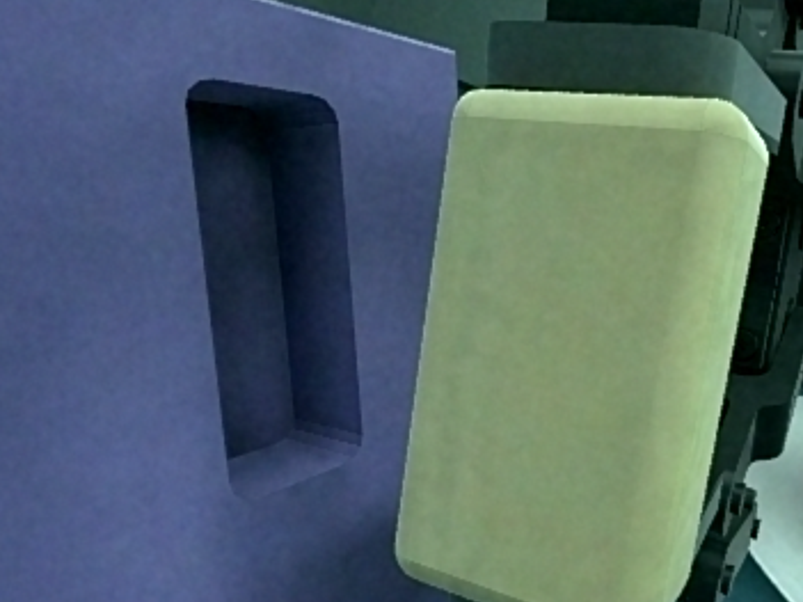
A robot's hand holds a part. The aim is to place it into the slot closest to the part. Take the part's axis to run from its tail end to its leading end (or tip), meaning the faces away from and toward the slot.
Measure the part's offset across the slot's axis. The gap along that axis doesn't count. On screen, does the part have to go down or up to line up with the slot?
Up

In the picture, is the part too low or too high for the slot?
It's too low in the picture.

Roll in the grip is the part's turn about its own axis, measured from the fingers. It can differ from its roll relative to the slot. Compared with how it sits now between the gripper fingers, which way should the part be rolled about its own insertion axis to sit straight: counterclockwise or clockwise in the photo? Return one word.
counterclockwise

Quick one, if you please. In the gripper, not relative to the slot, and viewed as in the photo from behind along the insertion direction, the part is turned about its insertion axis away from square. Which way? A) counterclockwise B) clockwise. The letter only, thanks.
B

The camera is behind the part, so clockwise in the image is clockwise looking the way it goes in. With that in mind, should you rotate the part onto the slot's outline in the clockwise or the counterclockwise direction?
Rotate it in the counterclockwise direction.

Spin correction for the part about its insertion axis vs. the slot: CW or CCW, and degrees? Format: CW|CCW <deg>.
CCW 7

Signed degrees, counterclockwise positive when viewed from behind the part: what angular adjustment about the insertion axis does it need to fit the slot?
+7

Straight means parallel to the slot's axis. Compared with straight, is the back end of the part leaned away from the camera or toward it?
Away from the camera

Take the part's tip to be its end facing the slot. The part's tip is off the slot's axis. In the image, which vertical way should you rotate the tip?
Down

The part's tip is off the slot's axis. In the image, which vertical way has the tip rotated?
Up
